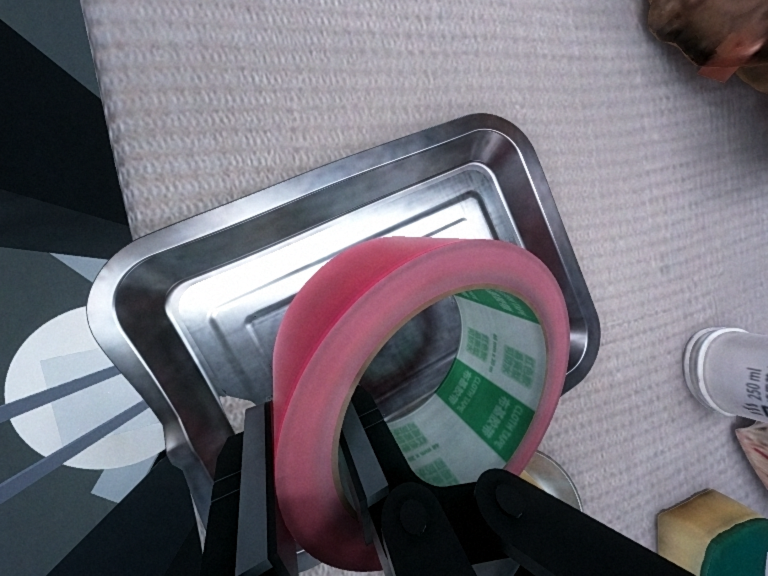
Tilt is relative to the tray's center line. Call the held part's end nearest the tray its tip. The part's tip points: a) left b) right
a

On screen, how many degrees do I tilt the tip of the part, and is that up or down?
12°, down

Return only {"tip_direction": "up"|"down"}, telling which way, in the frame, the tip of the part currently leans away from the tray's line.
{"tip_direction": "up"}

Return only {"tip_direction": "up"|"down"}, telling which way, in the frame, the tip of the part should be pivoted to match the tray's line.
{"tip_direction": "down"}

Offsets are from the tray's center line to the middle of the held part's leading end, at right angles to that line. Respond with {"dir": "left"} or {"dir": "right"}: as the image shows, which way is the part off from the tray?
{"dir": "left"}

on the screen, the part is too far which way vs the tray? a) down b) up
a

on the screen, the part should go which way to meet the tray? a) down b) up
b
